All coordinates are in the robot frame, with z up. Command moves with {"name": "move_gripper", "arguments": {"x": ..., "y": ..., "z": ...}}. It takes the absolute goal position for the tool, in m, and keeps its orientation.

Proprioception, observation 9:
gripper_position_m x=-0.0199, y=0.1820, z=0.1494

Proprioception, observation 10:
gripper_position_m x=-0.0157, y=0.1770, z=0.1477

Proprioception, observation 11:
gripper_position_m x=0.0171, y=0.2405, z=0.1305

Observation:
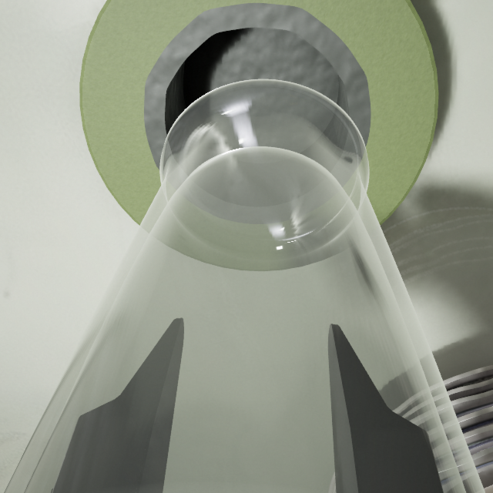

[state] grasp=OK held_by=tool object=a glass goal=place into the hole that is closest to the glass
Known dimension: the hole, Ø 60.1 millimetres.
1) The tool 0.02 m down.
{"name": "move_gripper", "arguments": {"x": 0.0171, "y": 0.2405, "z": 0.1105}}

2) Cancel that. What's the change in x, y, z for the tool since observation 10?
x=0.0328, y=0.0635, z=-0.0172
